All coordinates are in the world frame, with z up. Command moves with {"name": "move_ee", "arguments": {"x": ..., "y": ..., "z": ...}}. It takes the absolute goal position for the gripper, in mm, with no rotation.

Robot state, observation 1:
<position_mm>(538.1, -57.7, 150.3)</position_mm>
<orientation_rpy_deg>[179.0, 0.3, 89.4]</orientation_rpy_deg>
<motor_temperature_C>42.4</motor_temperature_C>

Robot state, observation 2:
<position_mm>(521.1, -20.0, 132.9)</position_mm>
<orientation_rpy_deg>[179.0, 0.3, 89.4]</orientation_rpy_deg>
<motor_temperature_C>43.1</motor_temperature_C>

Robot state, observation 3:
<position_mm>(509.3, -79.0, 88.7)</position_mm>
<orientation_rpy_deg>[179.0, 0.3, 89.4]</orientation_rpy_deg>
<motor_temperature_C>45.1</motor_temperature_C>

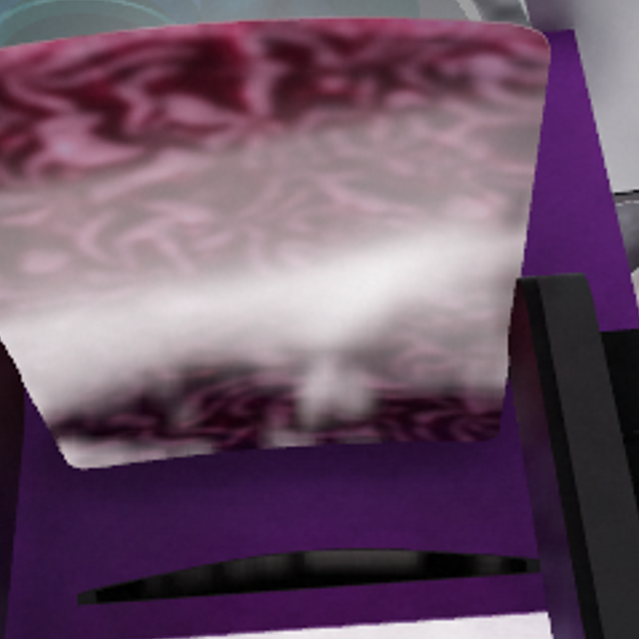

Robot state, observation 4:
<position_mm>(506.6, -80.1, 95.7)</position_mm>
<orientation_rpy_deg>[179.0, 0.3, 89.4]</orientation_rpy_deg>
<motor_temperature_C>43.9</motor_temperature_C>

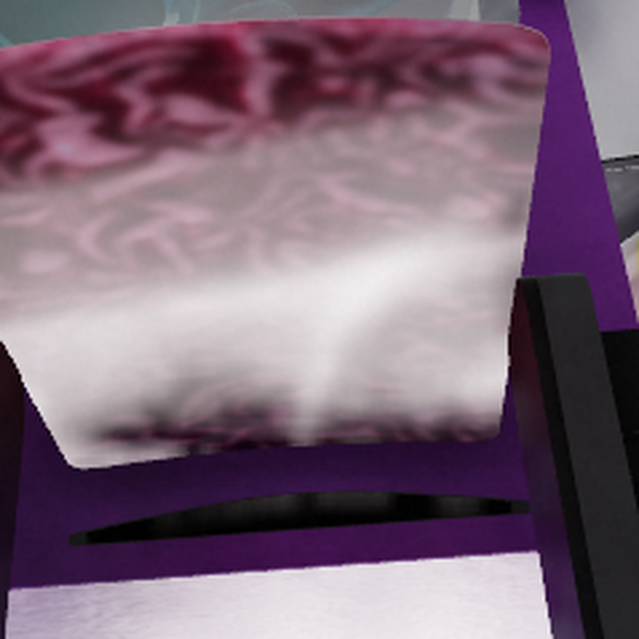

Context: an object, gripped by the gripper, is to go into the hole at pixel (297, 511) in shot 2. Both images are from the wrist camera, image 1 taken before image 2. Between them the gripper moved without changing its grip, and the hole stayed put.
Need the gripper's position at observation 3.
(509.3, -79.0, 88.7)
